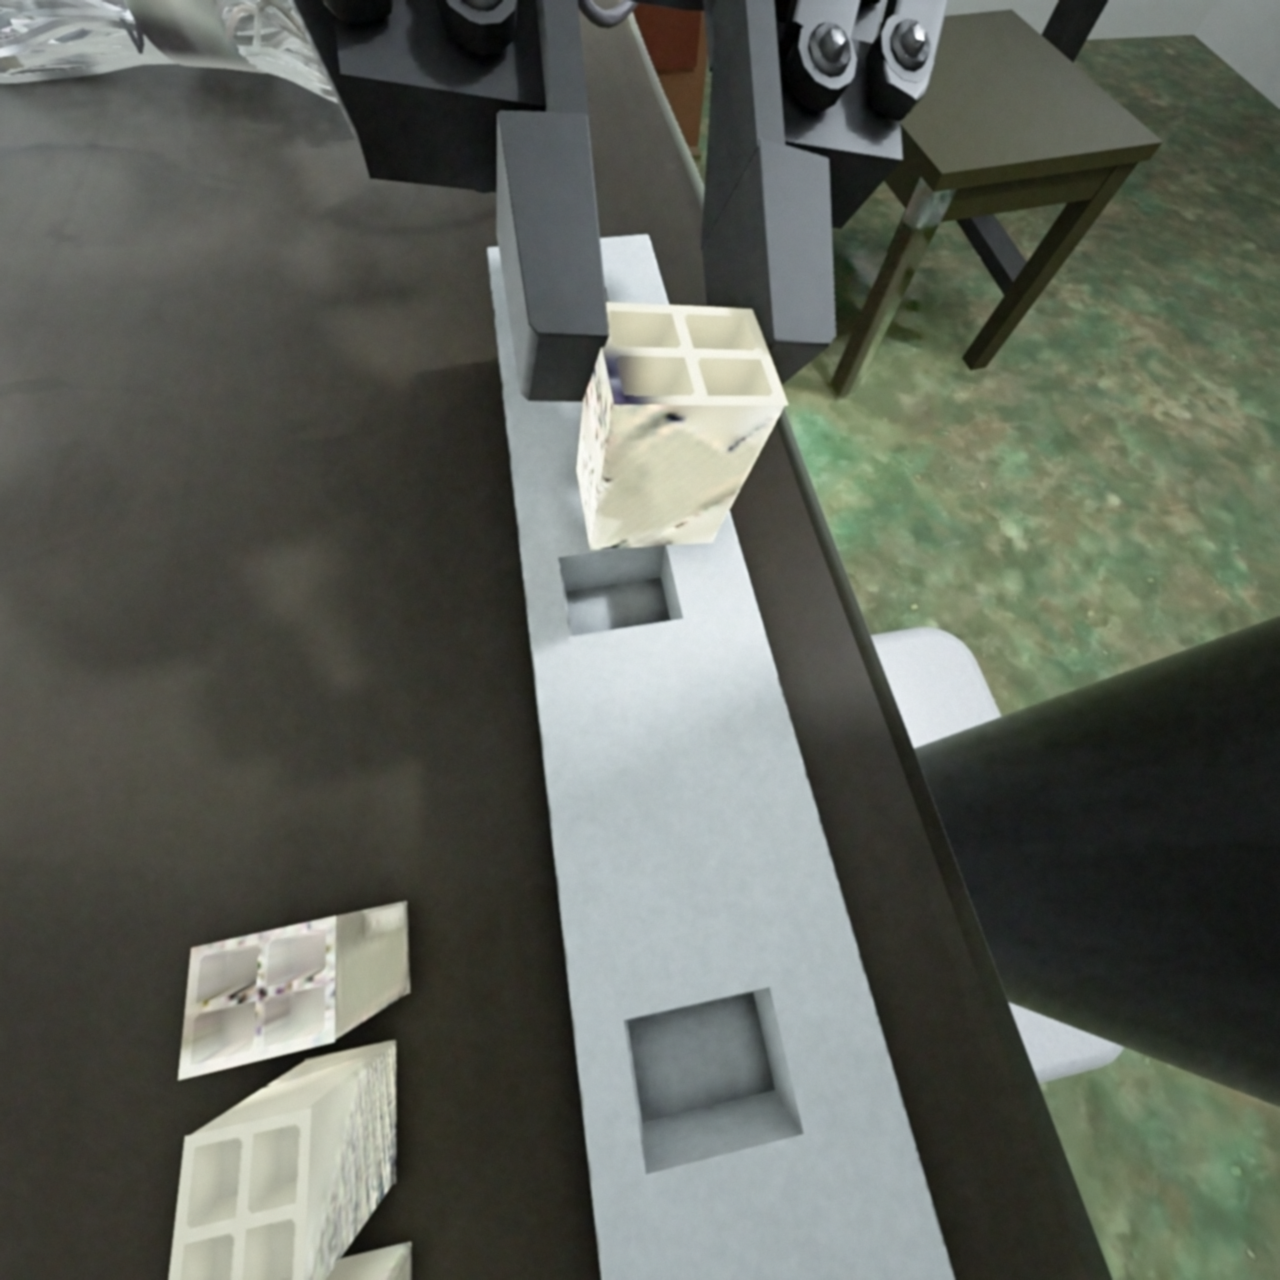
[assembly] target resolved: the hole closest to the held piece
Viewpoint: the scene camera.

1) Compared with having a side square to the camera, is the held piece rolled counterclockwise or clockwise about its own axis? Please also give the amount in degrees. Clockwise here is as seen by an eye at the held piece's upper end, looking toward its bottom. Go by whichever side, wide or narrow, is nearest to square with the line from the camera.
counterclockwise, 24 degrees
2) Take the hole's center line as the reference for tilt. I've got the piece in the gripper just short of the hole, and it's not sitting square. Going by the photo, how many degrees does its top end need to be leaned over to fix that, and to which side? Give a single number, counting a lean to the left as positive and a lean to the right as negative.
8°
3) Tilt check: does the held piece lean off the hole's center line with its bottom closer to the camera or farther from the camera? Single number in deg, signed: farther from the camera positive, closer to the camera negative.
-1
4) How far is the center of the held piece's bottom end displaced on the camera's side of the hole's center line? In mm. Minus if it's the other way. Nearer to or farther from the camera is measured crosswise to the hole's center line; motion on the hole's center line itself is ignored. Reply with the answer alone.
-5.9
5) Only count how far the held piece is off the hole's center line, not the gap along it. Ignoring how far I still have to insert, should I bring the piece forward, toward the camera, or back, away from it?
I should bring it forward.
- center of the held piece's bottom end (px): [644, 504]
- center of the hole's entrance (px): [619, 587]
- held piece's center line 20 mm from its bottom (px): [679, 386]
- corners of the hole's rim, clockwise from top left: [558, 557], [665, 542], [683, 618], [569, 636]
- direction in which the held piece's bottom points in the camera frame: [-0.17, 0.39, 0.91]
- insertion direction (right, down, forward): [-0.03, 0.38, 0.92]
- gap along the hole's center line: 13.8 mm
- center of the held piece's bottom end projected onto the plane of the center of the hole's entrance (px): [641, 556]
